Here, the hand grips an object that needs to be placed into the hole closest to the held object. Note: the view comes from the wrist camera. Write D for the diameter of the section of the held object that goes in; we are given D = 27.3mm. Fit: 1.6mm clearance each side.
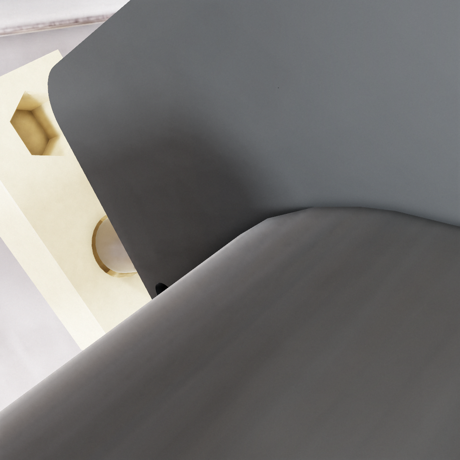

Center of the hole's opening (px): [121, 244]
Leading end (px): [120, 243]
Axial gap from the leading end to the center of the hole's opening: 1.5 mm
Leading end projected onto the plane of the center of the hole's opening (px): [118, 244]
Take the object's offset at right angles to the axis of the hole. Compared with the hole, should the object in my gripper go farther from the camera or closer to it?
It should go farther from the camera.
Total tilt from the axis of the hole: 3 deg
